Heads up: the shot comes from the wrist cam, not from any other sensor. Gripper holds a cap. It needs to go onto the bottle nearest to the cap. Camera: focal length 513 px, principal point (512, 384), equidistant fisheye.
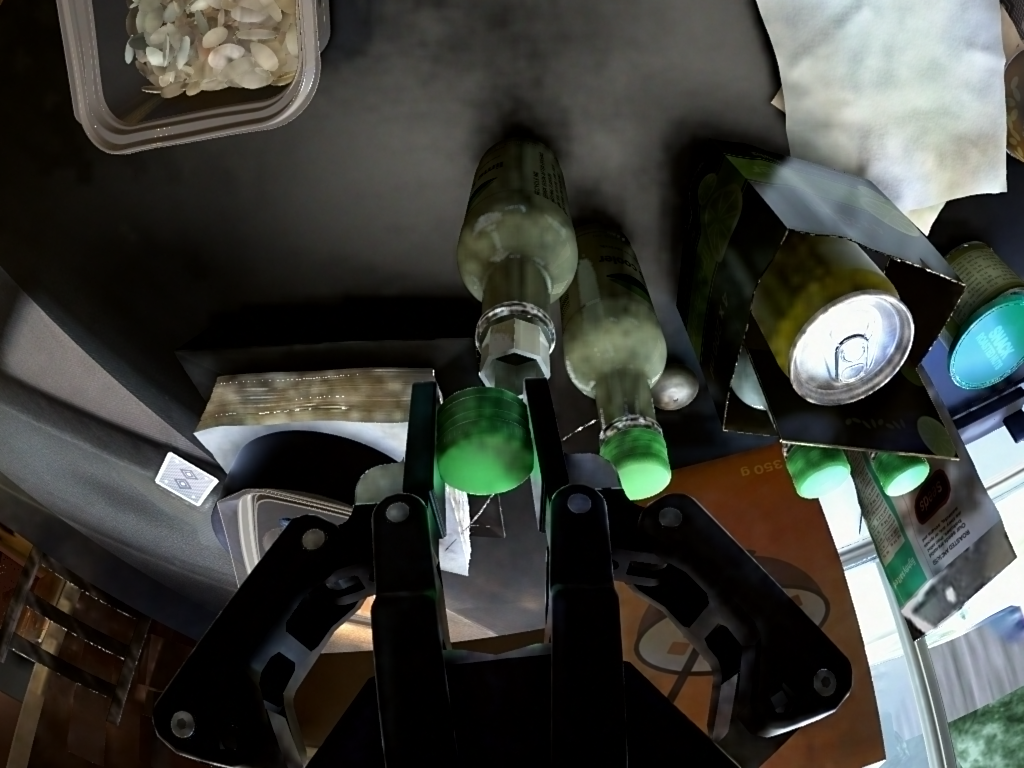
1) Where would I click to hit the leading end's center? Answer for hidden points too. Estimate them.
(482, 417)

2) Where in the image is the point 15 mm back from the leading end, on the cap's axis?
(484, 461)

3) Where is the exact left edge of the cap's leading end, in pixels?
(435, 418)

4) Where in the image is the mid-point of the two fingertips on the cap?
(481, 402)

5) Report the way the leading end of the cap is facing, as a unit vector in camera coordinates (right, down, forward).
[-0.08, -0.68, 0.73]

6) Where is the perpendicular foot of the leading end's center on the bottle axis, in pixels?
(513, 418)

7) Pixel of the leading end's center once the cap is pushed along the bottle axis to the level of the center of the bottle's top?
(486, 374)

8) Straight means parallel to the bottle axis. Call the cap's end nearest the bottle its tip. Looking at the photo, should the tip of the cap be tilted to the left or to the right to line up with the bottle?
To the right.

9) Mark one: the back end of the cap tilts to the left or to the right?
right

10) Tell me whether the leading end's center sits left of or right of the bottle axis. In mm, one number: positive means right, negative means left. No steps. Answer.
-8.4
